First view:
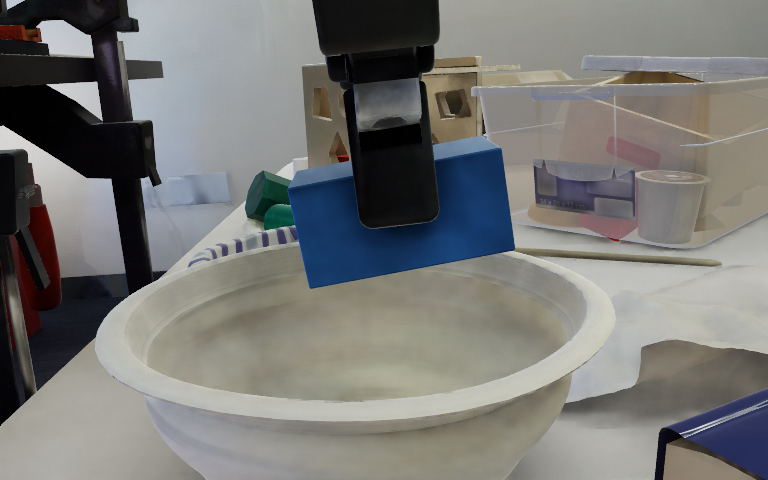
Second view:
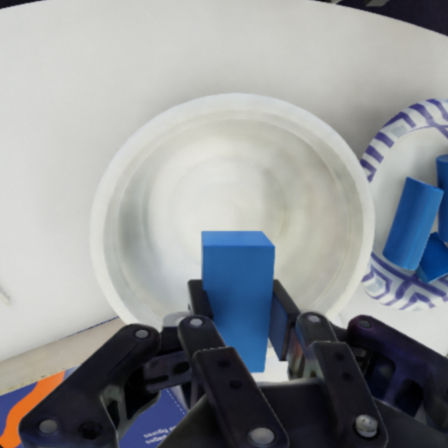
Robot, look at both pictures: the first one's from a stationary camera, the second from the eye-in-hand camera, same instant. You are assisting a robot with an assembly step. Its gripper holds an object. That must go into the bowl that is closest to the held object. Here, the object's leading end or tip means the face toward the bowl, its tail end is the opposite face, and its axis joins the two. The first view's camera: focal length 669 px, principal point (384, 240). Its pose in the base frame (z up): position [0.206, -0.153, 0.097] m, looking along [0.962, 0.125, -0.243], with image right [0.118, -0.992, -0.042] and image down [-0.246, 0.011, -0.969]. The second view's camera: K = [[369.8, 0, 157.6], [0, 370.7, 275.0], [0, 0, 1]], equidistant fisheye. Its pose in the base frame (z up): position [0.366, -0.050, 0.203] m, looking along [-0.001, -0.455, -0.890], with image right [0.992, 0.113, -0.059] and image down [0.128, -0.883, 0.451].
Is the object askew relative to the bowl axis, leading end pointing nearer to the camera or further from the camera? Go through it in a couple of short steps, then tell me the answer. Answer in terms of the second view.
If it were straight, the object would be seen about 30° from end-on
It's seen about 22° from end-on
Its tail end leans 30 - 22 = 8° nearer to the camera, so its leading end points further from the camera
So: further

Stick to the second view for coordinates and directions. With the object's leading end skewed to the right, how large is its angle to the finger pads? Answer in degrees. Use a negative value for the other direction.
5

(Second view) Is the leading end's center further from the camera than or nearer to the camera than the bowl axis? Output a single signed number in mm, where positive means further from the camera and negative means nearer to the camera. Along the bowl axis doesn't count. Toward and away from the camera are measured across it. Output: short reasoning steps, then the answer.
The second view: leading end at (230, 289), bowl at (238, 248)
The first view: leading end at (408, 255), bowl at (357, 297)
Let g be the gap along the axis, d the offset away from the second view's camera, and s the offset to the right in the second view
s ≈ -9.5 mm
In the second view it looks 18.1 mm out along the axis: 0.41 g + 0.91 d + 0.06 s = 18.1
In the first view it looks 11.7 mm out along the axis: 0.95 g + 0.09 d + 0.31 s = 11.7
Solving: g = 14.1 mm, d = 14.2 mm
So: 14.2
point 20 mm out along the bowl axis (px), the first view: (354, 235)
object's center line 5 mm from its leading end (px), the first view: (405, 240)
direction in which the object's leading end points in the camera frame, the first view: [0.18, 0.95, 0.27]
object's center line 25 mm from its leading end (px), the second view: (235, 310)
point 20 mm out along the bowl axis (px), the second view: (243, 264)
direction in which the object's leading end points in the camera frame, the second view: [0.09, -0.32, 0.94]
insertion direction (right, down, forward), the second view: [0.06, -0.45, 0.89]
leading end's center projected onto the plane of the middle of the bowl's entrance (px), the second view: (227, 276)
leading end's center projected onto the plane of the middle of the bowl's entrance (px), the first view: (410, 299)

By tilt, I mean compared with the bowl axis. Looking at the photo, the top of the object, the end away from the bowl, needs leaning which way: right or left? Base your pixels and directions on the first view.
right

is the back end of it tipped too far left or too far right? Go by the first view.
left

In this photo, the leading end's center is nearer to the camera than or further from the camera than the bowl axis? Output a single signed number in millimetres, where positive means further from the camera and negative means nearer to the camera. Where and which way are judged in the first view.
-4.5

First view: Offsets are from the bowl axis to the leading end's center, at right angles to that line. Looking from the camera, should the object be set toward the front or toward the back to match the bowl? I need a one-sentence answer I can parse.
It should be set toward the back.
